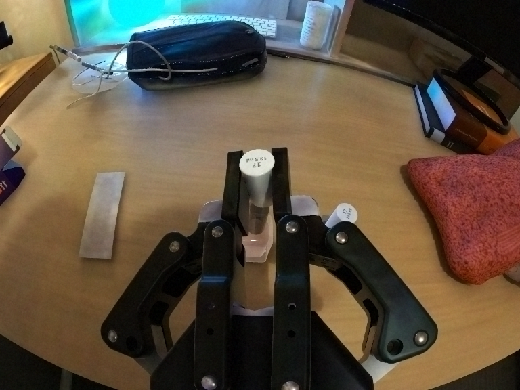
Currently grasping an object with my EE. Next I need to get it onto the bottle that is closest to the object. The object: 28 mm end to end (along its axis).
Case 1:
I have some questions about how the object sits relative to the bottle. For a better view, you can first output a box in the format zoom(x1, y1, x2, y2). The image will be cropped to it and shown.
zoom(200, 160, 330, 290)
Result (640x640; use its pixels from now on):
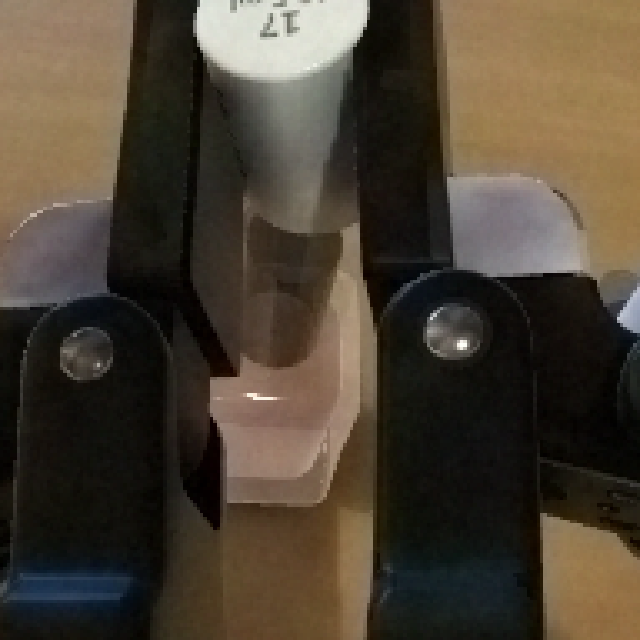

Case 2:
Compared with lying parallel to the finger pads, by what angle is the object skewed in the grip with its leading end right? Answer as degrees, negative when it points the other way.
0

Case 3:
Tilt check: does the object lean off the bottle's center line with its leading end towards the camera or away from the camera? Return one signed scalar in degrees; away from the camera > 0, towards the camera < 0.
4

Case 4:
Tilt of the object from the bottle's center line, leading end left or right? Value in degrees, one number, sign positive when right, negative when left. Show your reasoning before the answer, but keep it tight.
Leading end at [317, 169]
20 mm back along its center line: [291, 57]
If it were straight, that would be at [343, 52]
The difference has a component of 49.7 px left
At about 10.14 px/mm, that's 49.7 / 10.14 = 4.9 mm
Its upper end leans asin(4.9 / 20) = 14° that way, so its leading end points right
So: 14

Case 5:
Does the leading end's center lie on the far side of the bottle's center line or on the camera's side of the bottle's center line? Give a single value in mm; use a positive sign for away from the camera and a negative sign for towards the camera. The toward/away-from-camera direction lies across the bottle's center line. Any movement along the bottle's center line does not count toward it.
-7.2

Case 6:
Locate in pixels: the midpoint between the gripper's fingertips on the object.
[296, 8]

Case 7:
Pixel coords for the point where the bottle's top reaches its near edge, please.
[285, 283]

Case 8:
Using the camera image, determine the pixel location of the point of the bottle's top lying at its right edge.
[343, 251]

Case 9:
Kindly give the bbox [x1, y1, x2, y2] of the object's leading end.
[241, 106, 394, 235]

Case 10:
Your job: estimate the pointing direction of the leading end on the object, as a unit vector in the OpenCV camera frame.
[0.14, 0.55, 0.82]

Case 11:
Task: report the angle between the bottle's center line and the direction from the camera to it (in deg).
33°

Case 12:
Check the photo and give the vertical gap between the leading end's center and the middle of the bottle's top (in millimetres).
26.7 mm

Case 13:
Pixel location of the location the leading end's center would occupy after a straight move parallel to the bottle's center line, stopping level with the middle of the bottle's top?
[291, 288]
